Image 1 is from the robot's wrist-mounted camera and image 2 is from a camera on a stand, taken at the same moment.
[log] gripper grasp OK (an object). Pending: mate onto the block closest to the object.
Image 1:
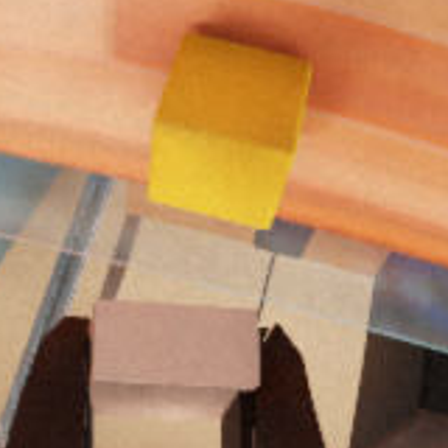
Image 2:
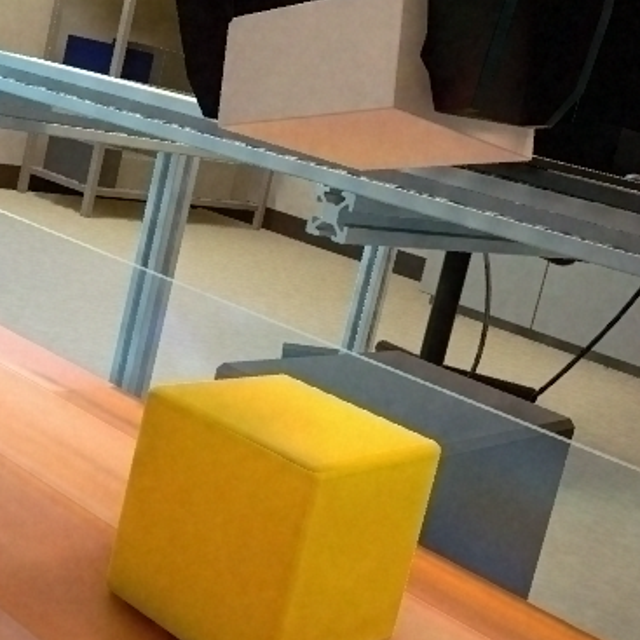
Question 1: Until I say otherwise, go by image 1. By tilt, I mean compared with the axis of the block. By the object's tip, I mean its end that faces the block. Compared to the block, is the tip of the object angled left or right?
Left.
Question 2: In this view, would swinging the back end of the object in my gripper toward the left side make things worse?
No
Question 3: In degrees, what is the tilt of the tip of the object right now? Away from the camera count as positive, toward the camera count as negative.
-5.7°
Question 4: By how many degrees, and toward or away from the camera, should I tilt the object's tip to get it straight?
5.7 degrees, away from the camera.
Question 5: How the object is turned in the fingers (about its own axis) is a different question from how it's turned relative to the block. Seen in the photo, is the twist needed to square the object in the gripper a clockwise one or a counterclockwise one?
It's a counterclockwise twist.
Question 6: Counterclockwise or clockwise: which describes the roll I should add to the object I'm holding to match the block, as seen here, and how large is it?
Counterclockwise, 6.4°.
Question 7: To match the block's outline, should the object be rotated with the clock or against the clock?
against
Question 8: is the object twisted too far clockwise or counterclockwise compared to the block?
clockwise
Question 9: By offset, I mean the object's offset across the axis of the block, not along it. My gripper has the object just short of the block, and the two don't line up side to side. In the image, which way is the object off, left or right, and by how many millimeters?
Left, 2 mm
